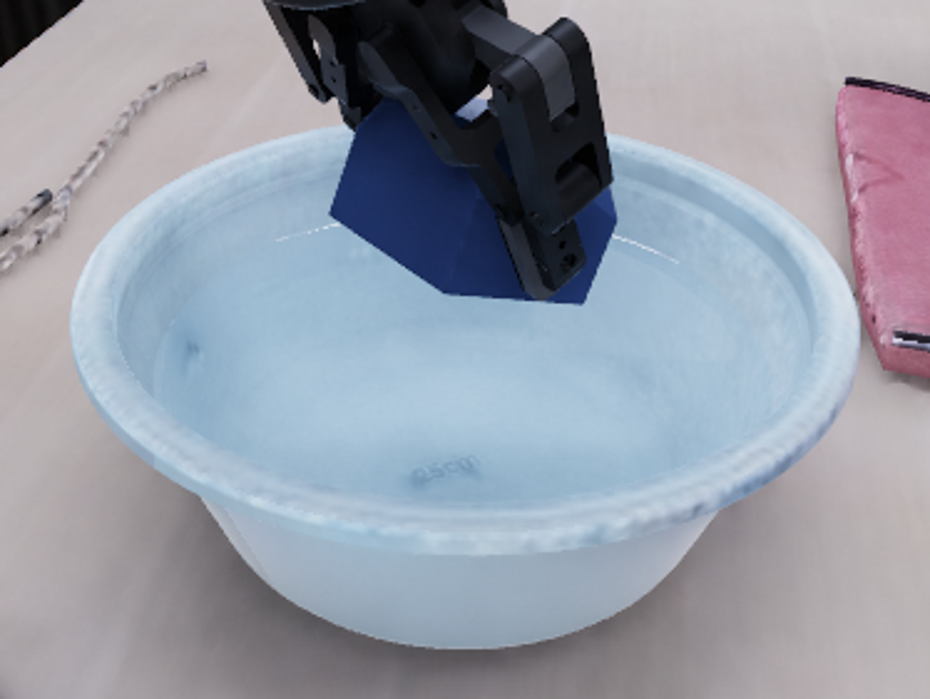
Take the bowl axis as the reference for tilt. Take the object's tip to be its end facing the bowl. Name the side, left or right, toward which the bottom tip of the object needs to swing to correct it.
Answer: right

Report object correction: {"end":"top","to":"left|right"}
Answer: {"end":"top","to":"left"}

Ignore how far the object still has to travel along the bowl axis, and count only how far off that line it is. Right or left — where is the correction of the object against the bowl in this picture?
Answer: Right

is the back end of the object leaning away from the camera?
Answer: yes
